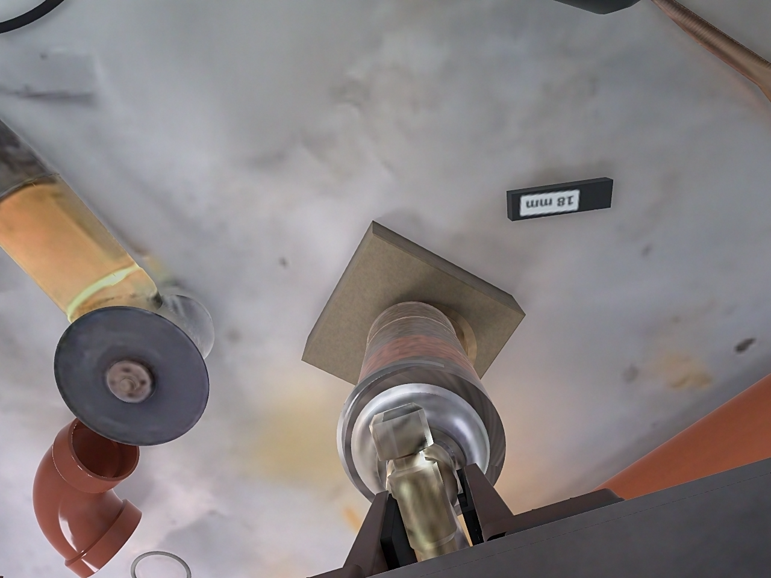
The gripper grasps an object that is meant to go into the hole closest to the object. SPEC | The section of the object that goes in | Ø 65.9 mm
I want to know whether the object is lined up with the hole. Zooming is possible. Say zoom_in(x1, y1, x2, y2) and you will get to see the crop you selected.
zoom_in(230, 148, 660, 578)
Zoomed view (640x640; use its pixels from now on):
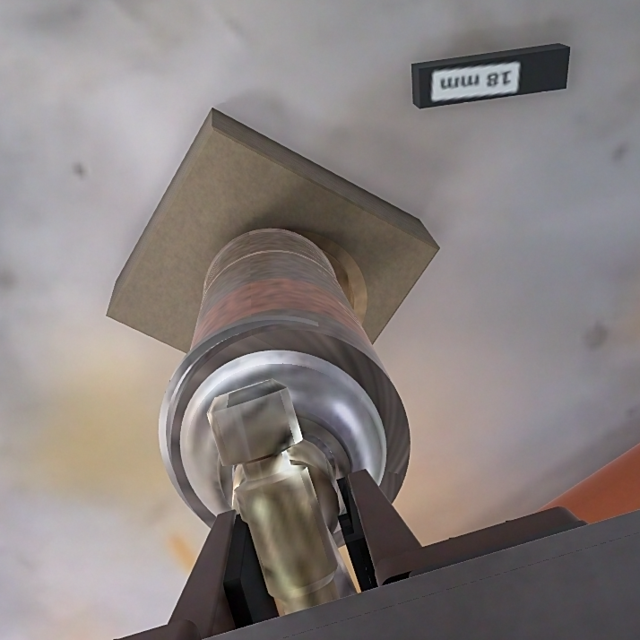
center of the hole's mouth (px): (287, 304)
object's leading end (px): (270, 294)
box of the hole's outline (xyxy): [220, 242, 354, 362]
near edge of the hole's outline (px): (277, 243)
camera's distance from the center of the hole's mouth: 40.0 cm
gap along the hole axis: 21.2 mm
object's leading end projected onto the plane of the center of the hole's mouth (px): (267, 276)

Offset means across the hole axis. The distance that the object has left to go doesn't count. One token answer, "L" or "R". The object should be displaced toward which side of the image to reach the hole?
R

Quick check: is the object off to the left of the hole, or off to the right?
It's off to the left.

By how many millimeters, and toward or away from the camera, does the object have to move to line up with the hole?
17.9 mm away from the camera.

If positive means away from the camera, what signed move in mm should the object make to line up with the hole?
+17.9 mm

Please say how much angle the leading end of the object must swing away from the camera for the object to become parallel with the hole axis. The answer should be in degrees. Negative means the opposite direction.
-13

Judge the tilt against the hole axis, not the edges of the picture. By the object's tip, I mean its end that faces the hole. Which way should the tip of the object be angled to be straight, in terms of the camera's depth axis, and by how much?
Toward the camera, 13°
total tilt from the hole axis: 13°
